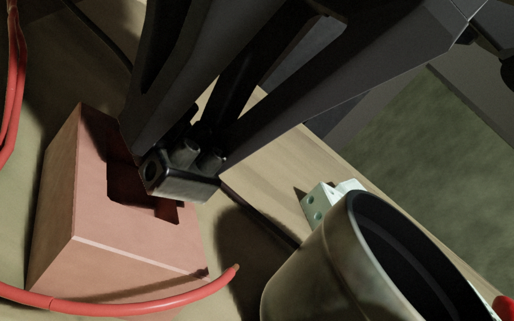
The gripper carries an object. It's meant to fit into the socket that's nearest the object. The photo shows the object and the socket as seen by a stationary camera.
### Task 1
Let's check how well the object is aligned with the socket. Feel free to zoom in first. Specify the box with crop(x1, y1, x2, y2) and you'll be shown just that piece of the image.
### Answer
crop(80, 110, 250, 280)
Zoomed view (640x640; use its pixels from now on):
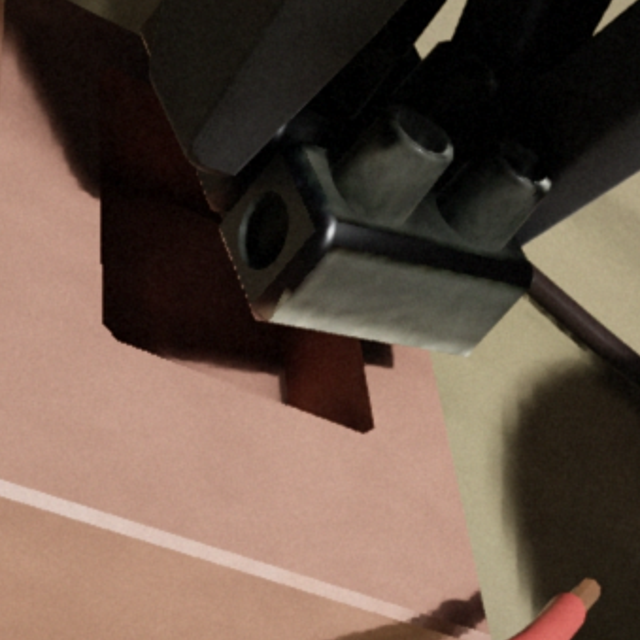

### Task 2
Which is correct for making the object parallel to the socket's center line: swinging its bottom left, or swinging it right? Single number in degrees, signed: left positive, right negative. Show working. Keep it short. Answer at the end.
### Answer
Bottom at (297,197)
10 mm back along its center line: (371,108)
If it were straight, that would be at (372,108)
The difference has a component of 0.7 px left
At about 13.32 px/mm, that's 0.7 / 13.32 = 0.1 mm
Its back end leans asin(0.1 / 10) = 1° that way, so its bottom points right
Answer: 1

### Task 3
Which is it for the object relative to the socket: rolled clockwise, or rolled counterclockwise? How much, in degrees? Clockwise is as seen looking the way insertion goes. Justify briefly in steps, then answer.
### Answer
Across its bottom, its midline runs from (184,169) to (399,222)
Matched to the socket, that would run from (177,144) to (407,246)
So it's rolled about 16° counterclockwise
Answer: counterclockwise, 16°

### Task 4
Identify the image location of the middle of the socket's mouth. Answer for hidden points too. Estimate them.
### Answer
(231,242)

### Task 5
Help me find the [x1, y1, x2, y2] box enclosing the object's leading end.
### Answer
[128, 30, 468, 367]

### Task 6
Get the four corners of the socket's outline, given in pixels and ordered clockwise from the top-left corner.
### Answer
(97,60), (330,170), (377,439), (102,335)

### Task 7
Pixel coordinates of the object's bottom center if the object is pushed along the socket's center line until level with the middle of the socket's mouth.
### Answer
(248,257)

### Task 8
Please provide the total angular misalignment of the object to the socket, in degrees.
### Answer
1°
